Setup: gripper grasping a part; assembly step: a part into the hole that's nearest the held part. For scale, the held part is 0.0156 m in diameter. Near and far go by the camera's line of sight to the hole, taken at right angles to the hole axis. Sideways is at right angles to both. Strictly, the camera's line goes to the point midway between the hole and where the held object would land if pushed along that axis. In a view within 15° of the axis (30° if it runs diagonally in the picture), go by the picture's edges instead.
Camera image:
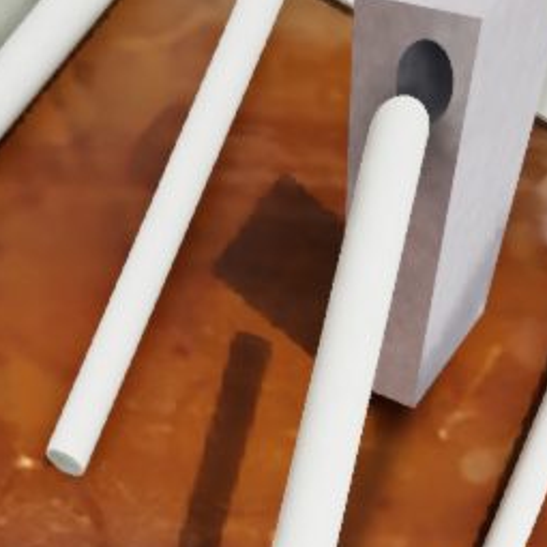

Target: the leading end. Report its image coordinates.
(398, 131)
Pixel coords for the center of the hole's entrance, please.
(423, 84)
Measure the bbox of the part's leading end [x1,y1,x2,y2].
[369, 94, 429, 164]
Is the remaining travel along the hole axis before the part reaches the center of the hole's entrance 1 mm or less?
no
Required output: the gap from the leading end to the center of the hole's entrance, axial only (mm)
9.3 mm
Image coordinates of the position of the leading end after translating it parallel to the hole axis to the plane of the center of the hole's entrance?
(417, 105)
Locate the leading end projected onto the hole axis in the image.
(404, 110)
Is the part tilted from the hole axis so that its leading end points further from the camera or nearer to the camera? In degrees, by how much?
further, 11°
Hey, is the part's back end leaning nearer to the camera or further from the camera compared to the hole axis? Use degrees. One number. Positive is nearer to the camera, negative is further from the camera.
11
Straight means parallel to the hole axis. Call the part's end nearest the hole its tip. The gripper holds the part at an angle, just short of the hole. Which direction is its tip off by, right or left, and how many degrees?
Left, 20 degrees
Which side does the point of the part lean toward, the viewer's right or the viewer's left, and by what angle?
The viewer's left, 20°
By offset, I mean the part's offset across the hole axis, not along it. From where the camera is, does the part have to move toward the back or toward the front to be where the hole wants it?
front
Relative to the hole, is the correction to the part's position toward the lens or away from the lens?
Toward the lens
